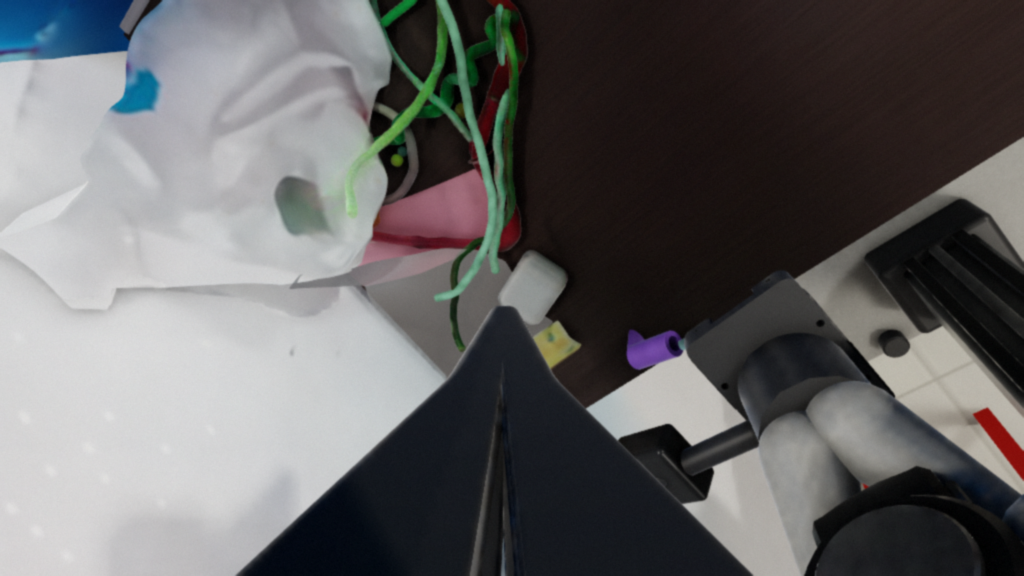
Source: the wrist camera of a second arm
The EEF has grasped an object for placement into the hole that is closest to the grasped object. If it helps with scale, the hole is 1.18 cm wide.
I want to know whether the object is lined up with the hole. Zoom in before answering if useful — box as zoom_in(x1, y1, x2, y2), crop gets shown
zoom_in(620, 300, 720, 400)
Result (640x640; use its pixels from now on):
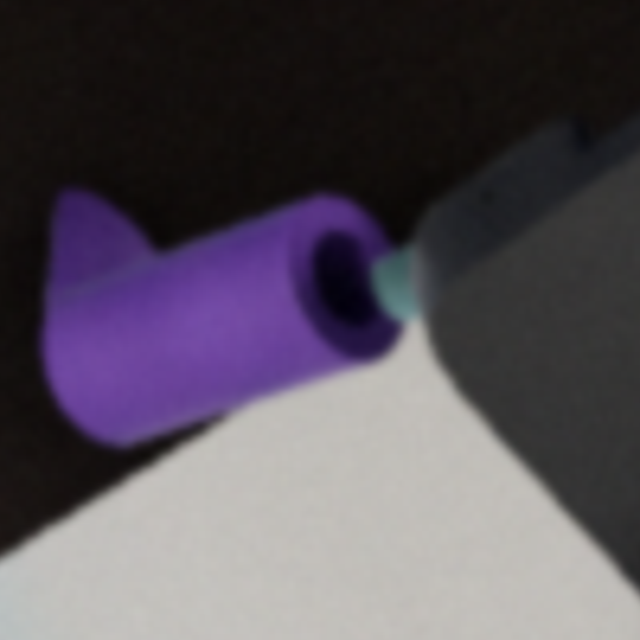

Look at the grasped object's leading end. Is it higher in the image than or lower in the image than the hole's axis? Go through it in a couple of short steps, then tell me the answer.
Leading end at x=392, y=293, hole at x=347, y=278
Gap along the axis ≈ 4.8 mm
Pushed straight in, it lands at x=360, y=304
Its miss has a component of 29.2 px toward the bottom of the picture
Scale that way ≈ 8.84 px/mm
Offset = 29.2 / 8.84 = 3.3 mm
So: Lower
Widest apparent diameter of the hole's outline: 103 px
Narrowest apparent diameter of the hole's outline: 64 px
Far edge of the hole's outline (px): x=378, y=267
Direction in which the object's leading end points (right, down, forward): [-0.64, 0.47, 0.60]
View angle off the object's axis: 63°
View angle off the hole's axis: 51°
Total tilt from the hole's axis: 13°
